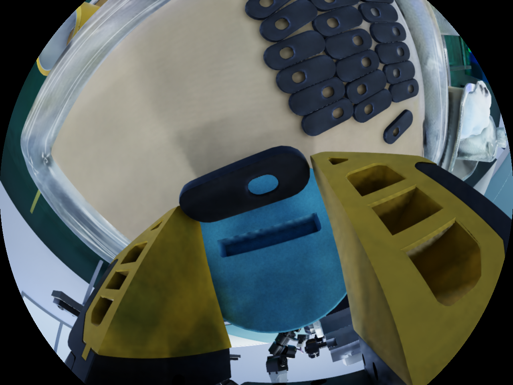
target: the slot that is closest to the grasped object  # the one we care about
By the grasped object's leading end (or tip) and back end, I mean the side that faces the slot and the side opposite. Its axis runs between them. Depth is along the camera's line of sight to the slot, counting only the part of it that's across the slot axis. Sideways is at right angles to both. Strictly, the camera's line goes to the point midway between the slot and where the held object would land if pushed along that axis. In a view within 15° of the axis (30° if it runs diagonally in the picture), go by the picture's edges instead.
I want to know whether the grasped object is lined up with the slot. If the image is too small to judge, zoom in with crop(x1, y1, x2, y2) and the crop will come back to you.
crop(180, 120, 370, 310)
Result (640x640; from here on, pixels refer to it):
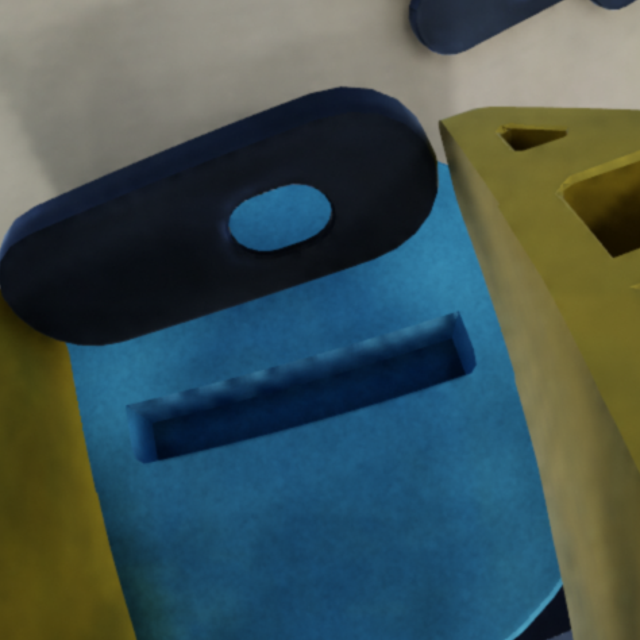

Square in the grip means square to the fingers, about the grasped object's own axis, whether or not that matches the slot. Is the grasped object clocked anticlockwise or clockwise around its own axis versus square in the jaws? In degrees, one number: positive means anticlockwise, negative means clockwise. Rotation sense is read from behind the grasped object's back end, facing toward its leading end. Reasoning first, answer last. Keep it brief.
Across its leading end, its midline runs from (92, 343) to (412, 236)
Square in the fingers, that would run from (93, 340) to (413, 239)
So it's rolled about 1° anticlockwise
=> 1

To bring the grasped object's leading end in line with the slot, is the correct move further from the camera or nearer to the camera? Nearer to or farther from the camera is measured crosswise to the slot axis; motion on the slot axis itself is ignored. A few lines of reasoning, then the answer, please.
Leading end at (241, 294), slot at (297, 392)
Gap along the axis ≈ 27.6 mm
Pushed straight in, it lands at (282, 370)
Its miss has a component of 27.3 px further from the camera
Scale that way ≈ 6.06 px/mm
Offset = 27.3 / 6.06 = 4.5 mm
=> nearer

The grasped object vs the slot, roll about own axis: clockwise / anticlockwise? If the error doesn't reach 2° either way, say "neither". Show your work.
Across its leading end, its midline runs from (92, 343) to (412, 236)
Matched to the slot, that would run from (91, 350) to (409, 230)
So it's rolled about 3° clockwise
=> clockwise

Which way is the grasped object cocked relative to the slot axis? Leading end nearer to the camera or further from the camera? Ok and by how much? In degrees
17° nearer

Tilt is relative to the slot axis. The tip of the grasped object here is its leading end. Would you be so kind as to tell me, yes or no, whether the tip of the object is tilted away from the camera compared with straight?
No
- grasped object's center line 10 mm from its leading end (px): (204, 236)
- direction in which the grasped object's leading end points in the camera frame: [0.37, 0.67, 0.65]
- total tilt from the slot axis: 18°
